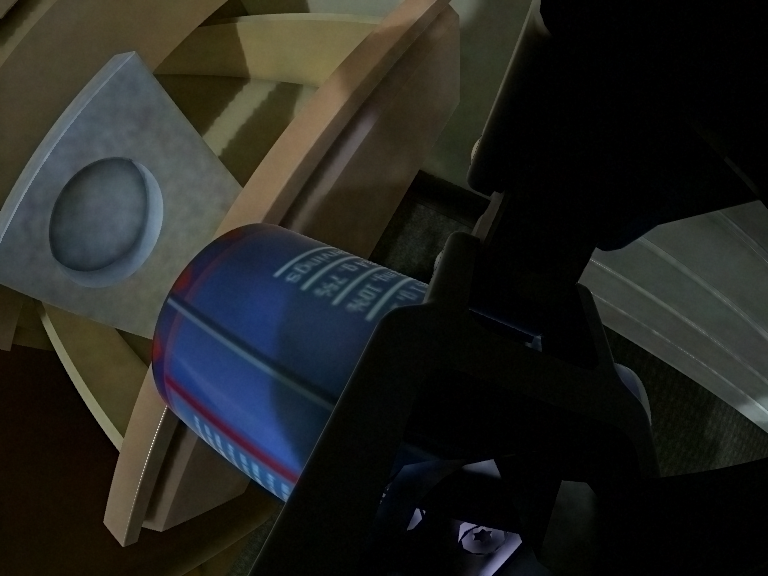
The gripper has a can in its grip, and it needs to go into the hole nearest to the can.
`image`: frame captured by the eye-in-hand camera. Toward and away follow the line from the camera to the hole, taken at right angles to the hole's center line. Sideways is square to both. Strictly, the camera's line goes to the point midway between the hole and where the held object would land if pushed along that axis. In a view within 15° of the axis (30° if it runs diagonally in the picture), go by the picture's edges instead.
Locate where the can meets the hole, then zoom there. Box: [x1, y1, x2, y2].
[0, 0, 440, 440]
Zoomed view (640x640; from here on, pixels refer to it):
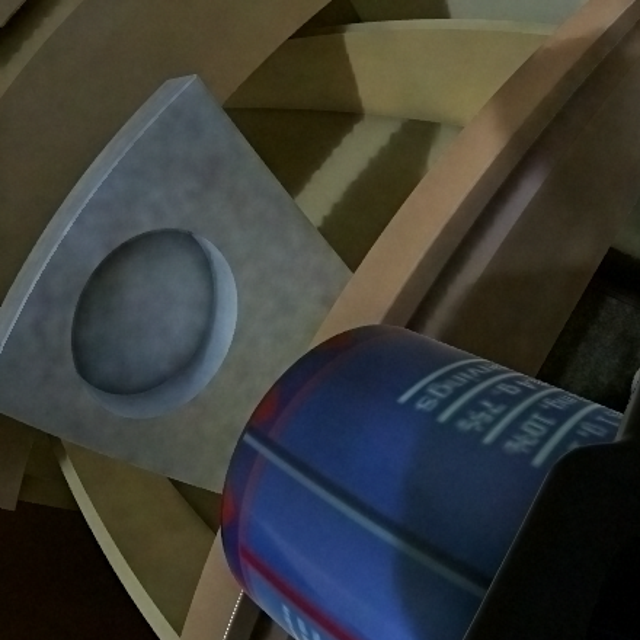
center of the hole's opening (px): [159, 327]
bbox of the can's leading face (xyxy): [218, 323, 442, 607]
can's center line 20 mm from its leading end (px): [413, 515]
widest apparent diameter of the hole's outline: 198 px
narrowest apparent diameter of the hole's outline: 156 px
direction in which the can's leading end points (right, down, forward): [-0.88, -0.37, 0.29]
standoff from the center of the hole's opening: 112.8 mm
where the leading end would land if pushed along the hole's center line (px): [160, 326]
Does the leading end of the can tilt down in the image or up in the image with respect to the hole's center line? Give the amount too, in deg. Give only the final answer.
2° down
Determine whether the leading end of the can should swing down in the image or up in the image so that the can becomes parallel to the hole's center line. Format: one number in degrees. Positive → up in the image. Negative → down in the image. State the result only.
2
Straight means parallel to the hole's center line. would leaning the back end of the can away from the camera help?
yes
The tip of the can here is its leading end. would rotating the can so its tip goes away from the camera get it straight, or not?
no
